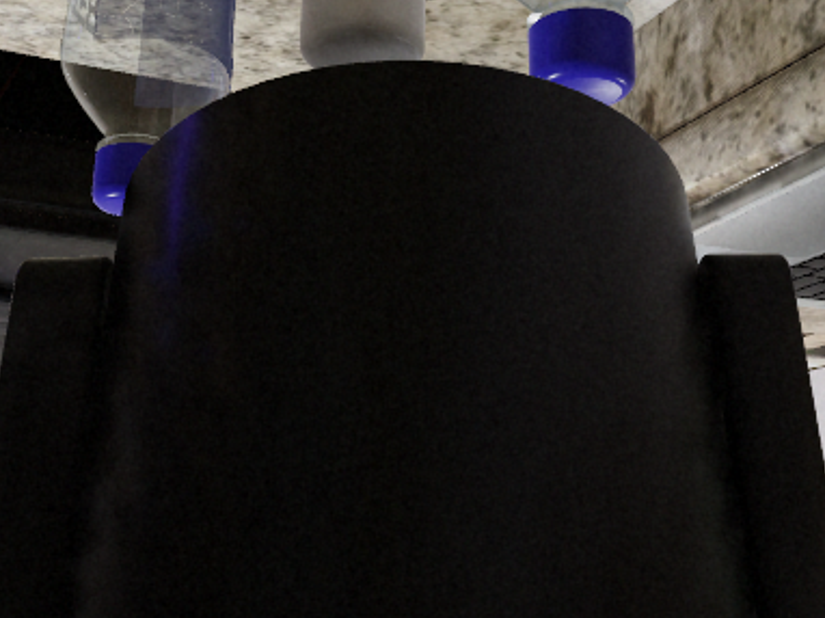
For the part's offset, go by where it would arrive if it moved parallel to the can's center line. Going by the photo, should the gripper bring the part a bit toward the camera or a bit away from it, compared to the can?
A bit toward the camera, 3 mm.
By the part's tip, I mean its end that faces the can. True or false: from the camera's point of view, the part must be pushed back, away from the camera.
False
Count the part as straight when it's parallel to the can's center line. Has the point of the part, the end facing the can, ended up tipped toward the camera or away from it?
Away from it
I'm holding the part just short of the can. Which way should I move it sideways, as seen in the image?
Left.
